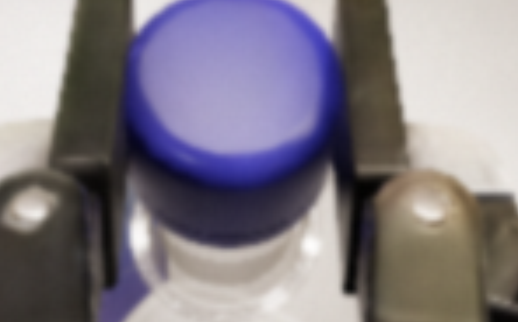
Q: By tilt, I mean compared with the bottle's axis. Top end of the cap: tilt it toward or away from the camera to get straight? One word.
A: toward

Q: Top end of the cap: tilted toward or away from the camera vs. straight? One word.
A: away

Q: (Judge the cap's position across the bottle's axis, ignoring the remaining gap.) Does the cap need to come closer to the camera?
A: Yes.

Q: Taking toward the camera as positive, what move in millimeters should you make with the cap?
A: 3.0 mm

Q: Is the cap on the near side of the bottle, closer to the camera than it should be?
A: No
